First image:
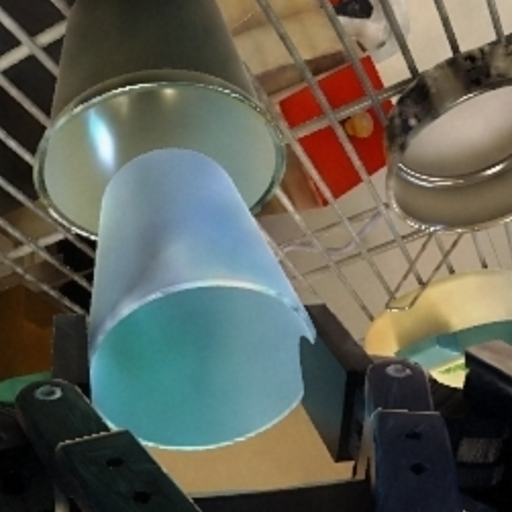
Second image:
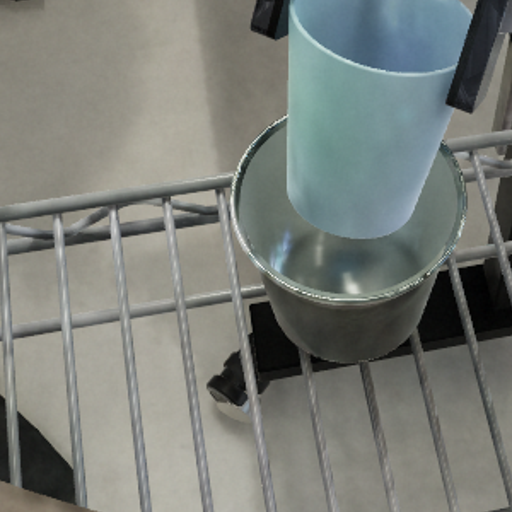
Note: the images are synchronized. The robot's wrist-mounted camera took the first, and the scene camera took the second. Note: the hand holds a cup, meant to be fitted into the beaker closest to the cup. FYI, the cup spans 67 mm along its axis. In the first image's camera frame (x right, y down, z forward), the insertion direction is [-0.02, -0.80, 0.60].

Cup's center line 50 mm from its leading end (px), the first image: (194, 320)
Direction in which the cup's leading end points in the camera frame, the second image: [-0.23, 0.74, 0.64]
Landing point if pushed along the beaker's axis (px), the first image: (167, 186)

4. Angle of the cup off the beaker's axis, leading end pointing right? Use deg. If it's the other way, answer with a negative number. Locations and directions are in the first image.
-3

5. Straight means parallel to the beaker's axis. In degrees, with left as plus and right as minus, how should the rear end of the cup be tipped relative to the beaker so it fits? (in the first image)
+3°
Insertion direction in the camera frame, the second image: [-0.10, 0.50, 0.86]
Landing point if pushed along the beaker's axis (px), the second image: (350, 209)
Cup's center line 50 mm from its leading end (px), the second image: (377, 64)
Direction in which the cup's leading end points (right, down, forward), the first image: [-0.04, -0.54, 0.84]
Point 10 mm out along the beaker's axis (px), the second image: (349, 179)
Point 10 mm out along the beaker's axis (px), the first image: (163, 203)
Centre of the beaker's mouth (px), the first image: (160, 176)
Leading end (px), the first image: (169, 206)
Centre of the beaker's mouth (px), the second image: (349, 195)
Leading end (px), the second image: (350, 196)

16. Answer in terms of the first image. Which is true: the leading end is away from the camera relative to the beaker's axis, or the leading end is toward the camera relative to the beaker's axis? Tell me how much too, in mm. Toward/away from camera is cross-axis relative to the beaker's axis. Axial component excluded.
Away, 4.6 mm

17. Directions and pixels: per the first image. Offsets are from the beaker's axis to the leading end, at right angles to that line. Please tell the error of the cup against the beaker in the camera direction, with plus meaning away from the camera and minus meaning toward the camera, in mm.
+4.6 mm

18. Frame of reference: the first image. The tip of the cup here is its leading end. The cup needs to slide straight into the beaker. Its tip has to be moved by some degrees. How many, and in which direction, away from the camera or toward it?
20 degrees, toward the camera.

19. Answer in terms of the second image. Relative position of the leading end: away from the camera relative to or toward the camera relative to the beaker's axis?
Toward

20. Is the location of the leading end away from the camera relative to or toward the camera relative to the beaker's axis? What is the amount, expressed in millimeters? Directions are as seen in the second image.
Toward, 4.9 mm
